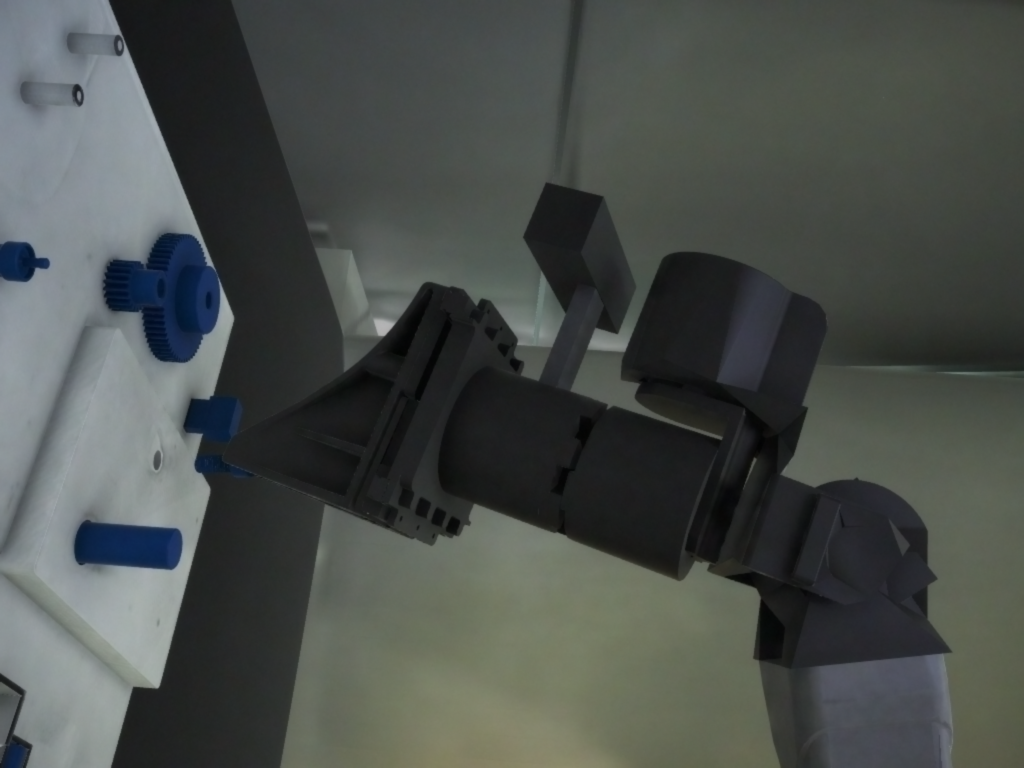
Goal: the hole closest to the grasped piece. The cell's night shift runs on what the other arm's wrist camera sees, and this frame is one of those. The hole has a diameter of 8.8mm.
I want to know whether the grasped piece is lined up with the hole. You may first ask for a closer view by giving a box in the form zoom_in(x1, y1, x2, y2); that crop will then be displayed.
zoom_in(130, 380, 270, 520)
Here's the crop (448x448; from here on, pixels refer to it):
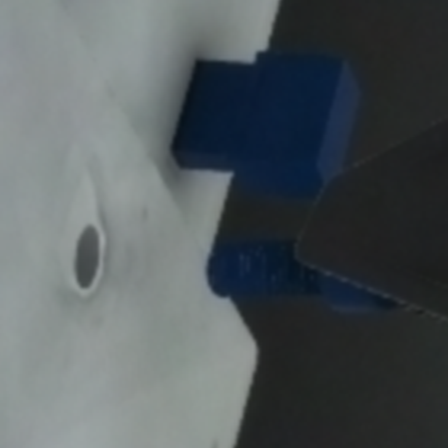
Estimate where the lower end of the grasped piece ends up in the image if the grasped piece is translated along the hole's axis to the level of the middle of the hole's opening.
(93, 259)
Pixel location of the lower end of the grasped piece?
(223, 269)
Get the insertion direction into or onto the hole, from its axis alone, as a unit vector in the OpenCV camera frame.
[-1.00, -0.07, 0.05]
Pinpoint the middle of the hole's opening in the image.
(88, 256)
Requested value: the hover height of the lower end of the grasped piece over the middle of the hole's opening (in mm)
18.9 mm
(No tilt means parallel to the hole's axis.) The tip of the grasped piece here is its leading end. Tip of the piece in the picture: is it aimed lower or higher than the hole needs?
lower
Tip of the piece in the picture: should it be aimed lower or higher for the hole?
higher
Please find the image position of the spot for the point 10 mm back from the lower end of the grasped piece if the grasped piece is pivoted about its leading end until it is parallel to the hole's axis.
(292, 274)
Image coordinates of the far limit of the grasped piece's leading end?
(241, 269)
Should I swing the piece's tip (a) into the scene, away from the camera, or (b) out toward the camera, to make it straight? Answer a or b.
b
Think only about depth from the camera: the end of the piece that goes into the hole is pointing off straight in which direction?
Away from the camera
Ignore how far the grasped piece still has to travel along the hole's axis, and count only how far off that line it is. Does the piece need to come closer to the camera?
Yes.
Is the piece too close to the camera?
No.
